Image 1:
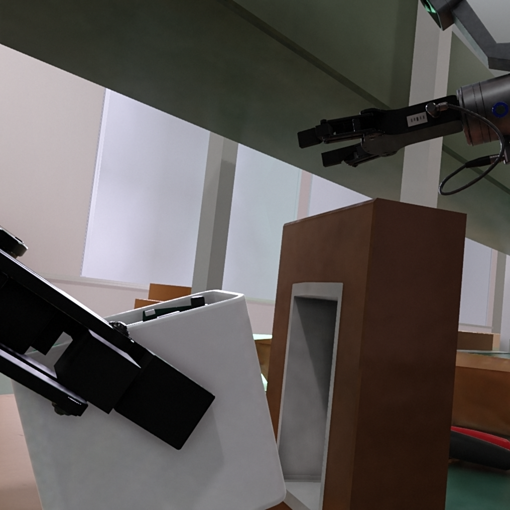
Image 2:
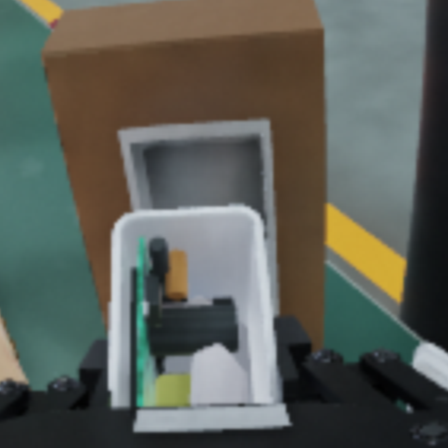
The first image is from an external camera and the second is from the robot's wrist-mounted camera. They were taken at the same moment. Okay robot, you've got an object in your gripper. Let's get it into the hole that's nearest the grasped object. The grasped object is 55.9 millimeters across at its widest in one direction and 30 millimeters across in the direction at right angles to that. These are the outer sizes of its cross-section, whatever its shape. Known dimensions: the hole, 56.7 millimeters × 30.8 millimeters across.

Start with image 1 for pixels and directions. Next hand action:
Tilt the object's tail end 20° toward the top of the picture, pivoting on its leading end. Turn it 3° anticlockwise, as seen from its tail end. Shift the object 1.0 mm toward the bottom of the picture and 2.5 mm toward the viewer. Then guide it straight in.
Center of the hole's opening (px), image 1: (304, 394)
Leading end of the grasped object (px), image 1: (251, 387)
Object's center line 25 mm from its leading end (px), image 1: (165, 415)
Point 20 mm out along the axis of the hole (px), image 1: (238, 390)
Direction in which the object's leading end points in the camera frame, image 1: [0.91, -0.22, 0.36]
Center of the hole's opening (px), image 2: (206, 233)
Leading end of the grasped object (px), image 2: (193, 272)
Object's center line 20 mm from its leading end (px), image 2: (196, 350)
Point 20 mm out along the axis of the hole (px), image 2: (204, 287)
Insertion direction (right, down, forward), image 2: [0.08, -0.49, 0.87]
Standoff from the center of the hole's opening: 15.3 mm
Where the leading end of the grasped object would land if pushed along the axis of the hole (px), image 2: (195, 232)
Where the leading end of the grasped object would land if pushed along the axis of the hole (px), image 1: (301, 390)
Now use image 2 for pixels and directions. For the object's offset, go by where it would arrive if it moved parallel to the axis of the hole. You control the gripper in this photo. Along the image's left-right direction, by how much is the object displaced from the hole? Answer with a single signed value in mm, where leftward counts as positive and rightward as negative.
+2.7 mm
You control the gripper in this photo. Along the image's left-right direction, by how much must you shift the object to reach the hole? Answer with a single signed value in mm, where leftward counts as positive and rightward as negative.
-2.7 mm
